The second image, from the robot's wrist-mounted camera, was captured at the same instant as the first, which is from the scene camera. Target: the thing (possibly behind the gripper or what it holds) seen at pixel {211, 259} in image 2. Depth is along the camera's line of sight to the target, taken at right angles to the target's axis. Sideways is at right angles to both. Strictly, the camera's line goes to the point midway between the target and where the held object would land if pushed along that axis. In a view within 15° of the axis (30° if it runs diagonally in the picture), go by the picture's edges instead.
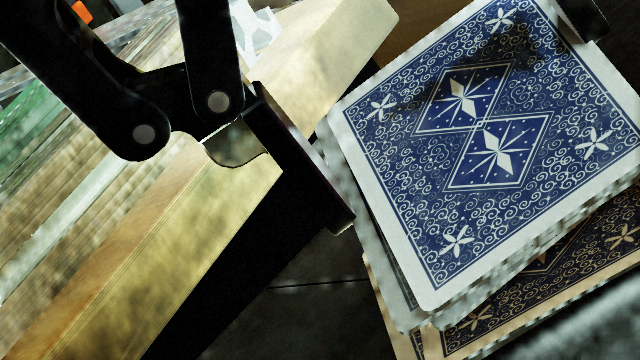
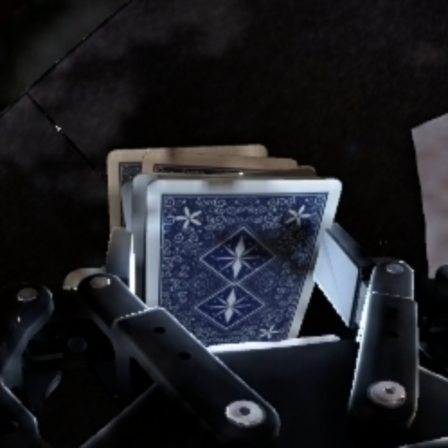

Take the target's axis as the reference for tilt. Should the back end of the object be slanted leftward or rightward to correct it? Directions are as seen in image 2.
It should be slanted rightward.
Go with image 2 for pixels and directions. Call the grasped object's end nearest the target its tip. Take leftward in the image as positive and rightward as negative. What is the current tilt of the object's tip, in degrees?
-12°
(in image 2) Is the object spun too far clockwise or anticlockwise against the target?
anticlockwise
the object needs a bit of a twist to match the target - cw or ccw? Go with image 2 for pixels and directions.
cw
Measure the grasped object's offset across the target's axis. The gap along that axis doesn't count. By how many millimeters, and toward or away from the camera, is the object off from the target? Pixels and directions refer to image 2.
4.5 mm toward the camera.
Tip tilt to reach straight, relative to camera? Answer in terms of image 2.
13° away from the camera.
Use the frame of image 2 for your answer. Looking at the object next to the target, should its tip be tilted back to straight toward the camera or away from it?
Its tip should be tilted back away from the camera.
